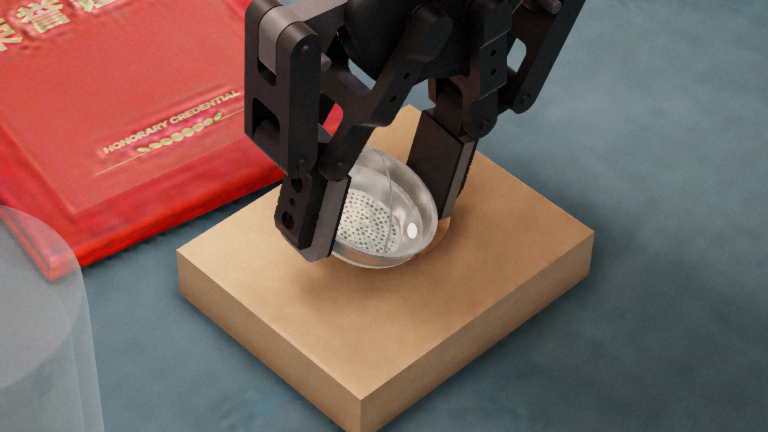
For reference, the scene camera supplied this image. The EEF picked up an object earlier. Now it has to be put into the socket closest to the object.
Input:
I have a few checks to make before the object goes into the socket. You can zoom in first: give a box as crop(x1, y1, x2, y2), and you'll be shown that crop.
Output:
crop(130, 42, 520, 432)
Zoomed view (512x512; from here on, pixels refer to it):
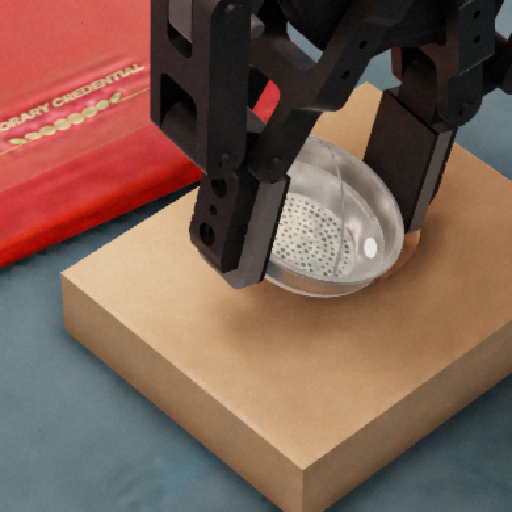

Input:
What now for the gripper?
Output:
Tilt the object's tail end 21.0 deg left and 4.0 deg away from the camera, pivoting on its bottom. Shift the object 9 mm right and 16 mm away from the camera. Then push it straight in.
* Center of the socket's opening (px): (327, 224)
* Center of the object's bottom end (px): (296, 240)
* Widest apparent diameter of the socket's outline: 186 px
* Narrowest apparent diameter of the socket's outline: 129 px
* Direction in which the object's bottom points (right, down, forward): [-0.38, 0.61, 0.69]
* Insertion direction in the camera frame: [-0.02, 0.72, 0.70]
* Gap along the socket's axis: 9 mm
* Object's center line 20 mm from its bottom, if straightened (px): (297, 187)
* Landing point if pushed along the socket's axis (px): (296, 264)
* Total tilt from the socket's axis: 21.4 deg
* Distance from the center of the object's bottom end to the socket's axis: 18 mm
